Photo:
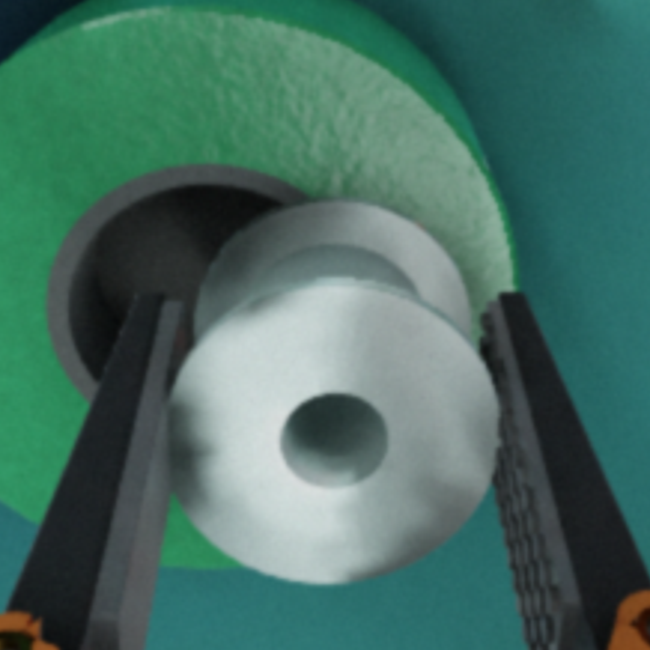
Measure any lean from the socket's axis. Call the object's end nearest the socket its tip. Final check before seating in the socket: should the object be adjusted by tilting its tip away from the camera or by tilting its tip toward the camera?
It should be adjusted by tilting its tip 2° toward the camera.
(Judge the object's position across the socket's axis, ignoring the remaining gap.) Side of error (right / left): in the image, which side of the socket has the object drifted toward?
Right
